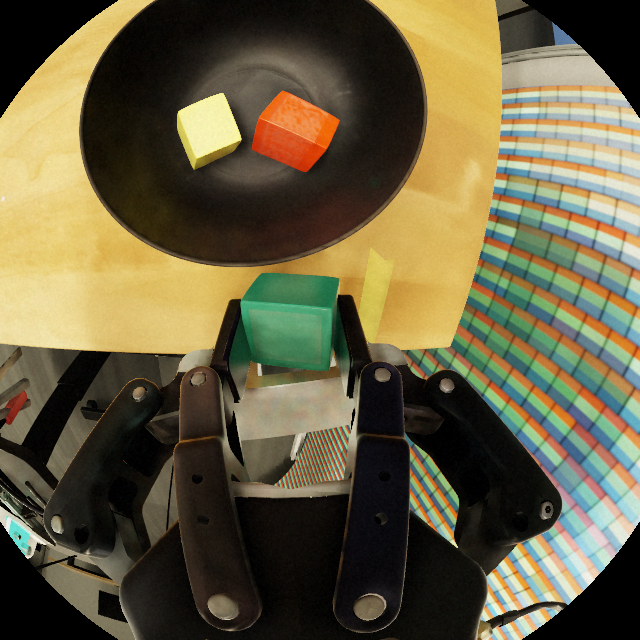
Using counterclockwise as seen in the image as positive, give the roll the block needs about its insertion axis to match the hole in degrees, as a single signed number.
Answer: 19

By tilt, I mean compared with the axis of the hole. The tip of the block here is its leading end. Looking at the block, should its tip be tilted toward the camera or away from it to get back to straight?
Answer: toward

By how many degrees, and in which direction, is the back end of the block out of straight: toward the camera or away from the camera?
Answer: 10°, toward the camera

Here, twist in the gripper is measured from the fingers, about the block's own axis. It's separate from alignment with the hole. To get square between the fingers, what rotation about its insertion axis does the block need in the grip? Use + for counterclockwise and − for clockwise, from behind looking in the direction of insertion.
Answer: 10°

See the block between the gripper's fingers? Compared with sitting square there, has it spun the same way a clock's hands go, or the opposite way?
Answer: It has spun the same way as a clock's hands, by 10°.

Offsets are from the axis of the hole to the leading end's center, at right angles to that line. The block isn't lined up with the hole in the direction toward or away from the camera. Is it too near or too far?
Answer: Too near
